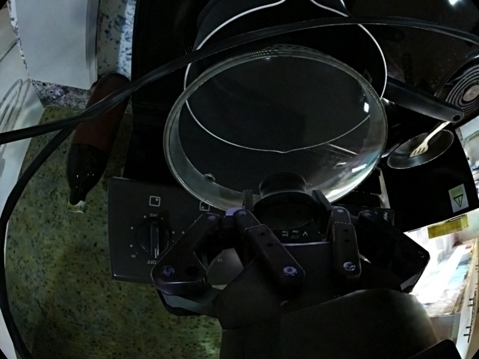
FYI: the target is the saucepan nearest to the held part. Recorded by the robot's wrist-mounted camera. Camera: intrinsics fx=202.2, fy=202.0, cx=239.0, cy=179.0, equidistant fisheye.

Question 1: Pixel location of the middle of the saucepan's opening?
[290, 100]
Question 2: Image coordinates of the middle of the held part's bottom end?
[276, 143]
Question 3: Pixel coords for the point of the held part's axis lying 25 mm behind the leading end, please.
[279, 162]
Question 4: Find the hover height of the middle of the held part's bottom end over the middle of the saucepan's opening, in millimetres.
36
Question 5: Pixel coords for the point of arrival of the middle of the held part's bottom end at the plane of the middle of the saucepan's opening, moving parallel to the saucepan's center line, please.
[273, 115]
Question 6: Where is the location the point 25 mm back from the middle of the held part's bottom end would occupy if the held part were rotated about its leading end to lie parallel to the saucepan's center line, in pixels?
[279, 166]
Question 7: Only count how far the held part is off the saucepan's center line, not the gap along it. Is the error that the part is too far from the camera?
Yes
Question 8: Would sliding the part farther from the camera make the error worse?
Yes
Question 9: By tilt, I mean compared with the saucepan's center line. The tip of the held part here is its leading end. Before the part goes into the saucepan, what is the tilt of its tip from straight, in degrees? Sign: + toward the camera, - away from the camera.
-15°
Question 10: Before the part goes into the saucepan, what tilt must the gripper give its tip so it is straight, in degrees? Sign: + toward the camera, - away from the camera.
+15°
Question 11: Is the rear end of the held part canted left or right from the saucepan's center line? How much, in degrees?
1 degree right
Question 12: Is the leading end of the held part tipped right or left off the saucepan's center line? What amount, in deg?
1 degree left
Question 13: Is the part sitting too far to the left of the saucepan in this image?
Yes
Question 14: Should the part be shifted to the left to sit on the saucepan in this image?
No
